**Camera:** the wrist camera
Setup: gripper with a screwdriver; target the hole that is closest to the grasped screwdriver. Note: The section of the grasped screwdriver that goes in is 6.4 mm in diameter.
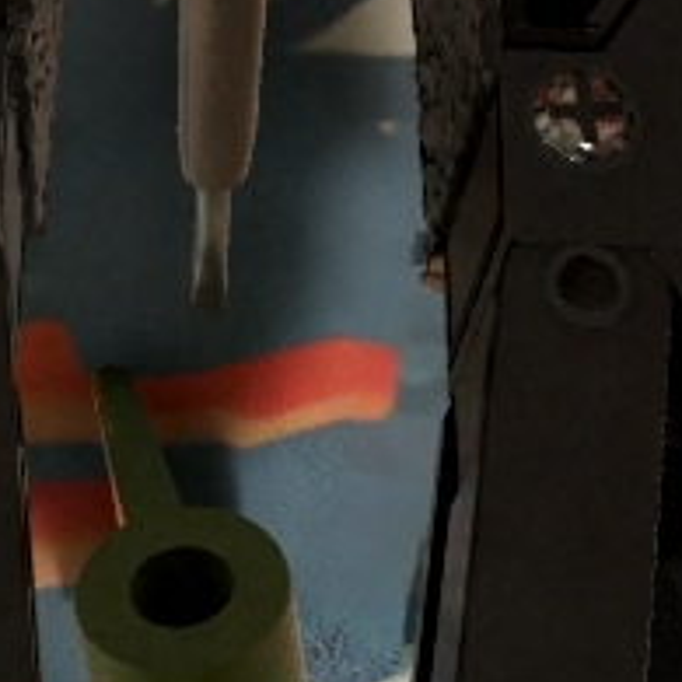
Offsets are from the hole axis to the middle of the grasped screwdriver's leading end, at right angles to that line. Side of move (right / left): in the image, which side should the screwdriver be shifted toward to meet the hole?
Left

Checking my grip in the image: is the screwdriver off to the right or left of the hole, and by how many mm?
Right, 6 mm

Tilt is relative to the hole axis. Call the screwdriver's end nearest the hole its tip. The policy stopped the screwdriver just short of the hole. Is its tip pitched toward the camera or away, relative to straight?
Its tip is pitched away from the camera.

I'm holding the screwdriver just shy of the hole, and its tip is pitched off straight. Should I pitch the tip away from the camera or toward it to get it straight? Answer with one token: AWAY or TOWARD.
TOWARD

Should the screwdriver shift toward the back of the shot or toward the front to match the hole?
Toward the front

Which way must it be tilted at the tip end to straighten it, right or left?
right
